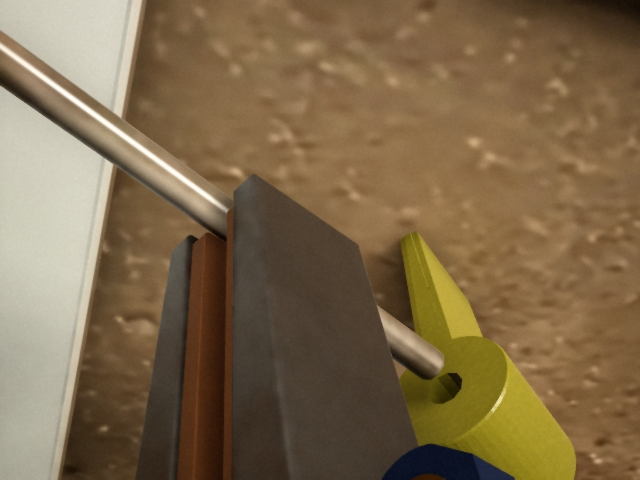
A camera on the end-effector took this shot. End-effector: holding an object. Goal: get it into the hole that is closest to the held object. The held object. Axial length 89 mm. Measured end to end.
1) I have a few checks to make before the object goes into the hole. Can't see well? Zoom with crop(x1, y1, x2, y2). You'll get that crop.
crop(370, 260, 540, 430)
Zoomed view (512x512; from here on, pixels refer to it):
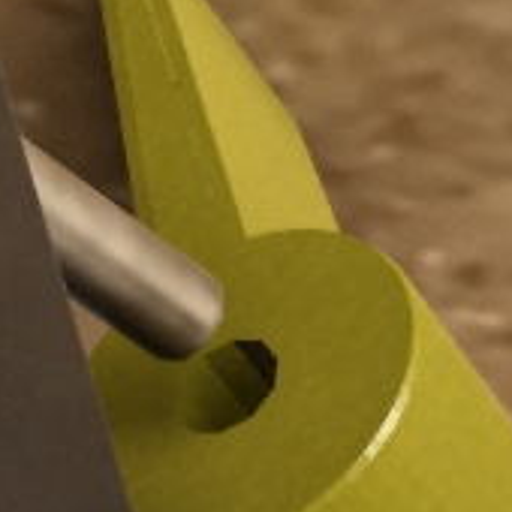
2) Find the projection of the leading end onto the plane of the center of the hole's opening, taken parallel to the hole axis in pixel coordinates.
(268, 417)
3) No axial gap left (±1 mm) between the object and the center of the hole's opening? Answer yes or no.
no
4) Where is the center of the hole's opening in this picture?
(226, 385)
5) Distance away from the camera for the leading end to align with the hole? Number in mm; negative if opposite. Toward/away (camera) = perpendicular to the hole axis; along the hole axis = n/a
+4.7
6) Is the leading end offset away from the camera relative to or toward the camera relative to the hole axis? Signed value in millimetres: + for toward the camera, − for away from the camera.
+4.7
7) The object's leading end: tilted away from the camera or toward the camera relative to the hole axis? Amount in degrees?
away, 2°
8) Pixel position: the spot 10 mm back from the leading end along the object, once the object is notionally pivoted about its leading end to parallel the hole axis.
(97, 207)
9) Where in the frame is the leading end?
(189, 320)
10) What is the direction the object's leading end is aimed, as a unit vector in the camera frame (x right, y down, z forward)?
[0.73, 0.54, 0.42]
